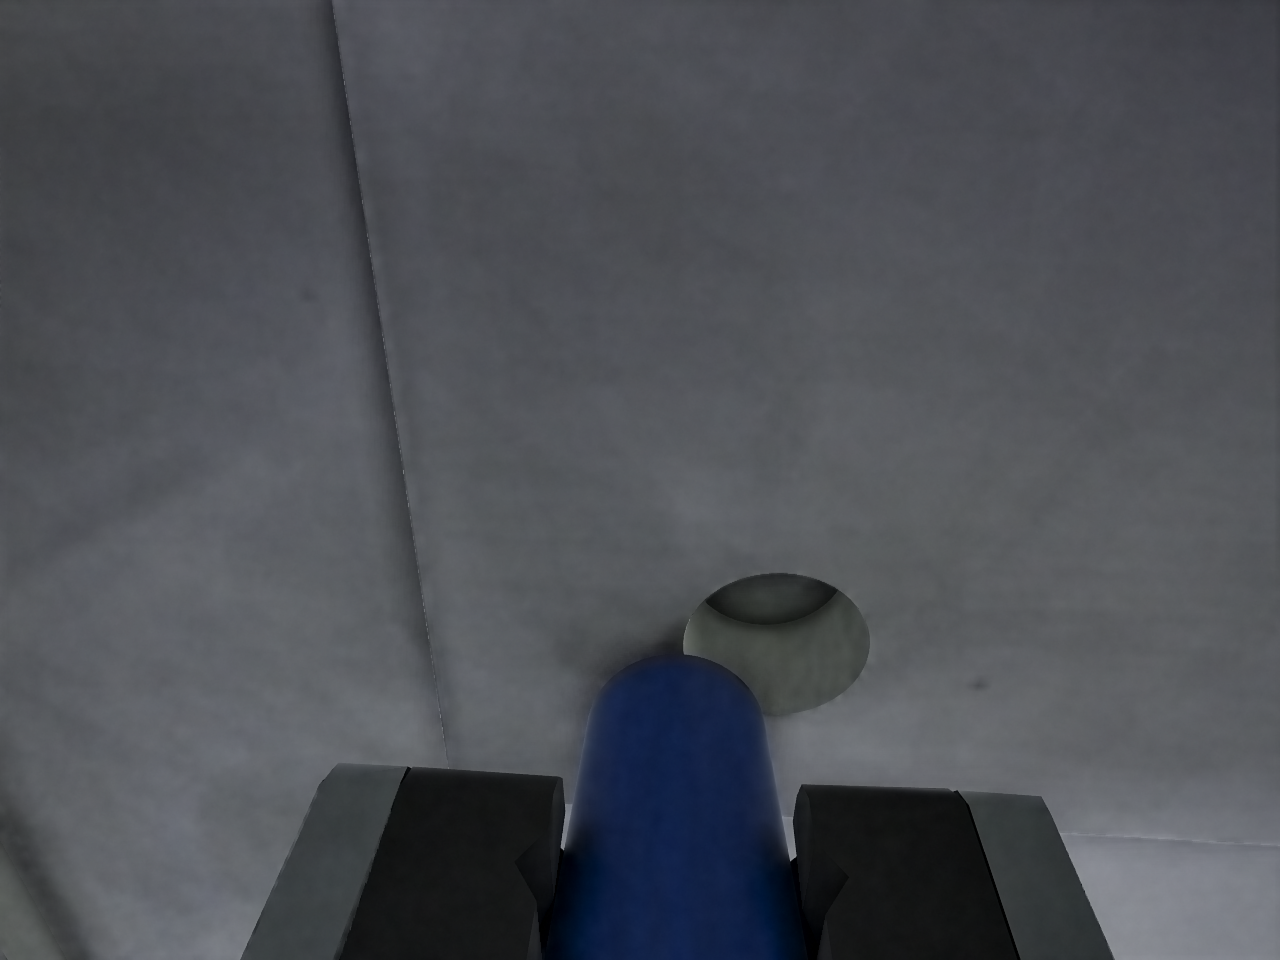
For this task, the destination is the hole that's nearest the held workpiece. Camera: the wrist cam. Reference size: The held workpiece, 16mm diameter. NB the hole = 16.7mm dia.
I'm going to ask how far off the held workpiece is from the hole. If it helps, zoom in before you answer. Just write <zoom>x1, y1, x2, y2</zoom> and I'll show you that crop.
<zoom>340, 400, 900, 960</zoom>
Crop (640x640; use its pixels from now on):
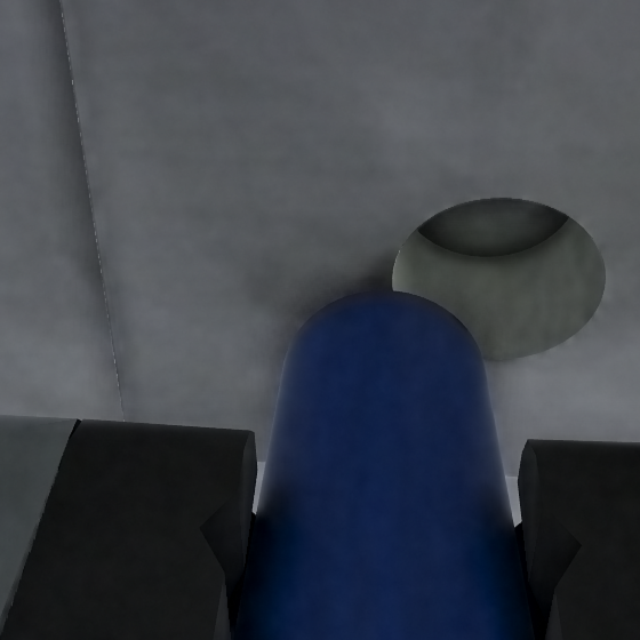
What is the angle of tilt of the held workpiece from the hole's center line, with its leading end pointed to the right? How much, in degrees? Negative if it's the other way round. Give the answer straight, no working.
-2
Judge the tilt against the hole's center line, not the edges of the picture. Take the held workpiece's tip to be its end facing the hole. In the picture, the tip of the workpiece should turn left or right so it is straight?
right
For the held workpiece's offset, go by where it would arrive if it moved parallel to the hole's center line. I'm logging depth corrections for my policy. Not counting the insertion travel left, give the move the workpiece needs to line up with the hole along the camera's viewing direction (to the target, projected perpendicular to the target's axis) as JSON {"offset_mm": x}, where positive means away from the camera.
{"offset_mm": -4.8}
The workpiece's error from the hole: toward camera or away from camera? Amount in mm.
Away from camera, 4.8 mm.
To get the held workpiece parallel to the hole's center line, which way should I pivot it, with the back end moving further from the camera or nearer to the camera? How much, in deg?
further, 15°
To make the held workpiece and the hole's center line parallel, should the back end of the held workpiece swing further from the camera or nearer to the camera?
further
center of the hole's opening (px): (497, 283)
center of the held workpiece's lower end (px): (383, 379)
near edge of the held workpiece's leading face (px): (378, 287)
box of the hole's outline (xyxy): [393, 199, 604, 359]
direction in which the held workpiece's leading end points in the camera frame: [0.04, -0.27, 0.96]
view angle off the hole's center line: 42°
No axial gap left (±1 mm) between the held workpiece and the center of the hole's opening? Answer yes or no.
no
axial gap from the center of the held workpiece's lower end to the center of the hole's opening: 5.7 mm
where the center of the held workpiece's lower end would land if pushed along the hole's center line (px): (385, 328)
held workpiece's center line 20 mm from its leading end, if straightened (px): (373, 624)
